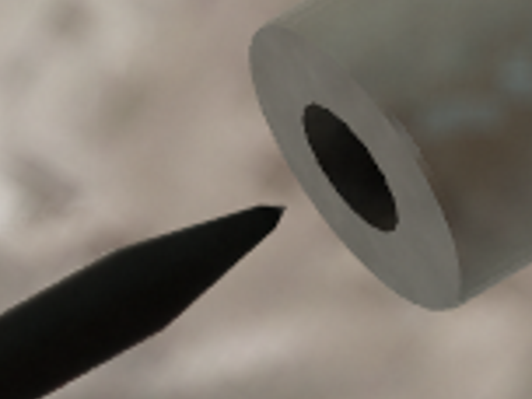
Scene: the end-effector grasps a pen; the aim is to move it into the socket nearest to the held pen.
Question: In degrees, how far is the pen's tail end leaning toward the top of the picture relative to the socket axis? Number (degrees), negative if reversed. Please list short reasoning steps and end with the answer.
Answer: Leading end at (287, 205)
20 mm back along its center line: (73, 325)
If it were straight, that would be at (75, 328)
The difference has a component of 3.4 px toward the top of the picture
At about 12.71 px/mm, that's 3.4 / 12.71 = 0.3 mm
Its tail end leans asin(0.3 / 20) = 1° that way, so its leading end points toward the bottom of the picture
So: +1
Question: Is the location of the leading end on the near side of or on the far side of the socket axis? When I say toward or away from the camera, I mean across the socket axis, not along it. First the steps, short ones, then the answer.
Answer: Leading end at (287, 205), socket at (349, 167)
Gap along the axis ≈ 6.9 mm
Pushed straight in, it lands at (360, 162)
Its miss has a component of 12.3 px to the near side
Scale that way ≈ 4.12 px/mm
Offset = 12.3 / 4.12 = 3.0 mm
So: Near side
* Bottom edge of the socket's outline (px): (392, 232)
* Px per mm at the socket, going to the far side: 4.0
